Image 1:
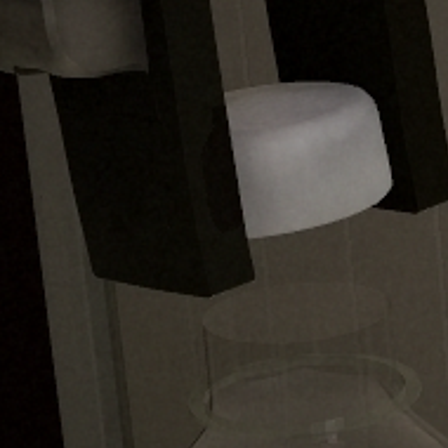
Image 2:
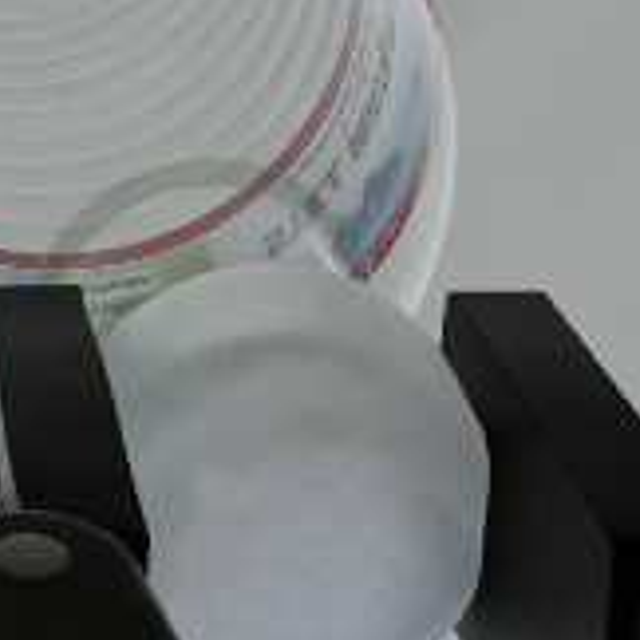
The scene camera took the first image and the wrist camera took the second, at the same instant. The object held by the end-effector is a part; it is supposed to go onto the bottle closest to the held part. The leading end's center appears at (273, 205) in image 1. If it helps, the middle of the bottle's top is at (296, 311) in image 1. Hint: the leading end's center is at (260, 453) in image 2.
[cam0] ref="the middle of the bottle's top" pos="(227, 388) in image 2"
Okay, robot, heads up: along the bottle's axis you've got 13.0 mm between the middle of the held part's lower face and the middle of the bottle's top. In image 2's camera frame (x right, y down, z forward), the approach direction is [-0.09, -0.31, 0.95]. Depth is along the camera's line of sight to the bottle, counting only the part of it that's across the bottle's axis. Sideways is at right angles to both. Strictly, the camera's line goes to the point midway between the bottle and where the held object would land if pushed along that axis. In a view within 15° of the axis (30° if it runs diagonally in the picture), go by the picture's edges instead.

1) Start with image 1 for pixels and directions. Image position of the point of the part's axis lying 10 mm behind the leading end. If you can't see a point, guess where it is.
(258, 123)
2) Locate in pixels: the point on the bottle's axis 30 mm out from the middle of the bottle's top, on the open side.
(272, 66)
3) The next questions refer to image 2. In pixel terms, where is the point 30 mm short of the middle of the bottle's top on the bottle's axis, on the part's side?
(319, 618)
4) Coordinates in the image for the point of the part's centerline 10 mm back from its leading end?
(288, 520)
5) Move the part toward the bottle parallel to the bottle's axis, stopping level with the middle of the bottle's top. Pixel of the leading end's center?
(224, 364)
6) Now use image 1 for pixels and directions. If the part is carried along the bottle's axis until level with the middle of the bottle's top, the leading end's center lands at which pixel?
(283, 309)
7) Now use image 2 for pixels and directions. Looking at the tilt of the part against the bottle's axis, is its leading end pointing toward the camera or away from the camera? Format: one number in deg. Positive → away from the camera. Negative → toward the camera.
+5
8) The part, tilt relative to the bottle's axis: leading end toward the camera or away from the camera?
away
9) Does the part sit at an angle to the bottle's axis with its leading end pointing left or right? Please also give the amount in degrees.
0 degrees
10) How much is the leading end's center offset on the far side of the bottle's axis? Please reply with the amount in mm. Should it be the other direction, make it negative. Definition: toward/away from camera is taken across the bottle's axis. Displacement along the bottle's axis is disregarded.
-1.9
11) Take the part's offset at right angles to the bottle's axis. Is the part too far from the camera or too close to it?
Too close to the camera, by 1.9 mm.
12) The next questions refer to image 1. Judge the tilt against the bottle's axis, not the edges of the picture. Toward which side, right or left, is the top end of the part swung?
left
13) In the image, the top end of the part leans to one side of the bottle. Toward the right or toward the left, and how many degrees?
Toward the left, 4°
